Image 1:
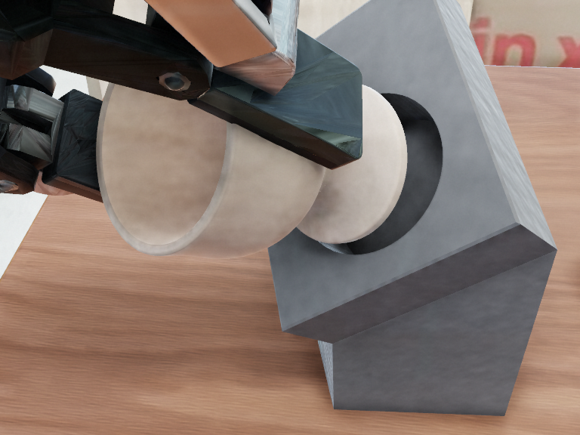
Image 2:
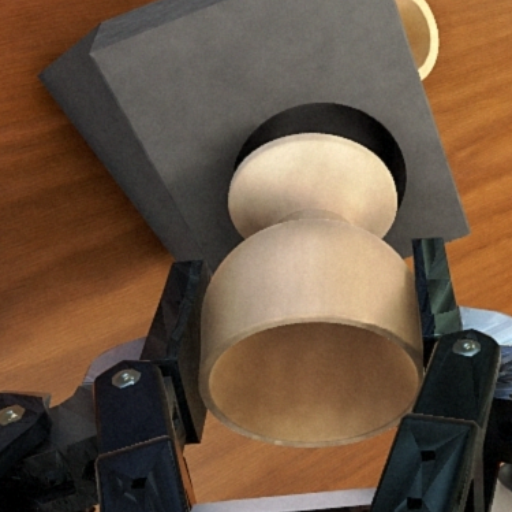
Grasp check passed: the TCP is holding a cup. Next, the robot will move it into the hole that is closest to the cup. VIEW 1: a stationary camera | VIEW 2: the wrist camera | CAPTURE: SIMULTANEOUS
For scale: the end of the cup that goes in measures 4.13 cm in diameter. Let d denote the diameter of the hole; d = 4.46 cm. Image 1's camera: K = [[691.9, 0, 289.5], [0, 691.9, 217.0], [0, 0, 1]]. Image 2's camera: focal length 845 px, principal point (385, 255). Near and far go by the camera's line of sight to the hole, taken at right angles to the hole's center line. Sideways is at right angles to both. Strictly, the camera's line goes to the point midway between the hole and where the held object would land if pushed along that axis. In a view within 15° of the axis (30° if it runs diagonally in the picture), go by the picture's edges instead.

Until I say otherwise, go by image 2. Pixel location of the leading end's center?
(313, 196)
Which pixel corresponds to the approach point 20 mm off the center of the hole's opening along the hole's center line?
(328, 223)
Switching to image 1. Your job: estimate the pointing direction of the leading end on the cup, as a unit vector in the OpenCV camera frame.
[0.70, 0.03, 0.72]
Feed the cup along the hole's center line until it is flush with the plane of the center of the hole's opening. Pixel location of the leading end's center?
(357, 171)
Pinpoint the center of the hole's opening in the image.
(365, 172)
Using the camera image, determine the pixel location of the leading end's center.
(342, 163)
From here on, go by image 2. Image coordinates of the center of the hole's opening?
(320, 184)
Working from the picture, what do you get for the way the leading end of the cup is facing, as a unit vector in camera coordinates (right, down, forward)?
[-0.07, -0.73, 0.68]
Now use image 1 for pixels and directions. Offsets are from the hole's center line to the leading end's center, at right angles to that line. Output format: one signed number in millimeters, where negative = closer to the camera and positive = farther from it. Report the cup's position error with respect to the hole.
2.3
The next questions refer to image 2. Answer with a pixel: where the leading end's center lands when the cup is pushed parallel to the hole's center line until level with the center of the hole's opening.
(311, 183)
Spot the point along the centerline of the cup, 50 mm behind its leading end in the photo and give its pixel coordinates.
(315, 359)
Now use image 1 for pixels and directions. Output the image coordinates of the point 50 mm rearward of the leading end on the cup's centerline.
(186, 143)
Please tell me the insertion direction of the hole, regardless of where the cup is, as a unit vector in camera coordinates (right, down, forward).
[0.63, 0.27, 0.73]
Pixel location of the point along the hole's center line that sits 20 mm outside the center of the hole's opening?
(319, 145)
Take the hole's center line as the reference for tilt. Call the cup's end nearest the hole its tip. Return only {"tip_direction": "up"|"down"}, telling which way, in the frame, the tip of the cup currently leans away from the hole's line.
{"tip_direction": "up"}
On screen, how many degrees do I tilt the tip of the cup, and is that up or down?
14°, down
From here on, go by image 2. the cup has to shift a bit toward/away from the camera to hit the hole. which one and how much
away, 0.8 mm
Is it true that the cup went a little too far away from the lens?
No
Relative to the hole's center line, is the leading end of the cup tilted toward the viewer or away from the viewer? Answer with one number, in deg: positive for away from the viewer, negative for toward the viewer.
-13
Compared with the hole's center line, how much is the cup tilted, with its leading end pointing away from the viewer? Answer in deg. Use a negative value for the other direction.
-13
